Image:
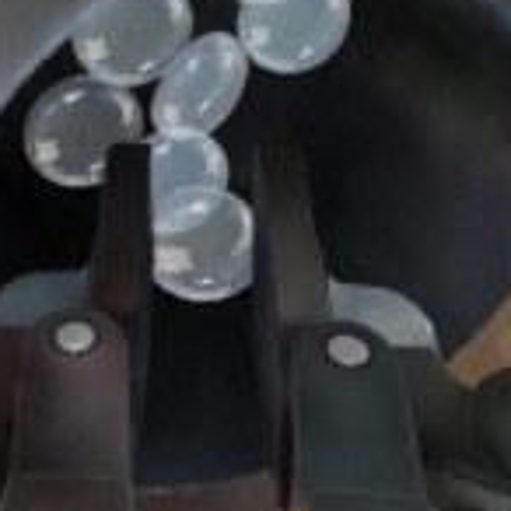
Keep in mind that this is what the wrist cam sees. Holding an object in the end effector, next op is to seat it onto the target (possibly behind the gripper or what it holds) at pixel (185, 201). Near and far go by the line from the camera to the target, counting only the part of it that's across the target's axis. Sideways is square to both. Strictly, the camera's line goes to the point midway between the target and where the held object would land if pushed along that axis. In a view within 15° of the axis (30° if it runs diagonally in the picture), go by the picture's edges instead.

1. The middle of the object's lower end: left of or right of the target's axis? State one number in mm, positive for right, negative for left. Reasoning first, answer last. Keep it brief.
Leading end at [201, 228], target at [185, 201]
Gap along the axis ≈ 6.8 mm
Pushed straight on, it lands at [185, 201]
Its miss has a component of 0.4 px right
Scale that way ≈ 6.23 px/mm
Offset = 0.4 / 6.23 = 0.1 mm
Final answer: 0.1

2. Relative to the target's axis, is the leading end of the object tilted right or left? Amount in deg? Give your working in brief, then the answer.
Leading end at [201, 228]
10 mm back along its center line: [202, 273]
If it were straight, that would be at [226, 272]
The difference has a component of 21.0 px left
At about 6.81 px/mm, that's 21.0 / 6.81 = 3.1 mm
Its back end leans asin(3.1 / 10) = 18° that way, so its leading end points right
Final answer: Right, 18 degrees

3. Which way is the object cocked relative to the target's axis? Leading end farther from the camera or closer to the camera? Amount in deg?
Farther, 11 degrees
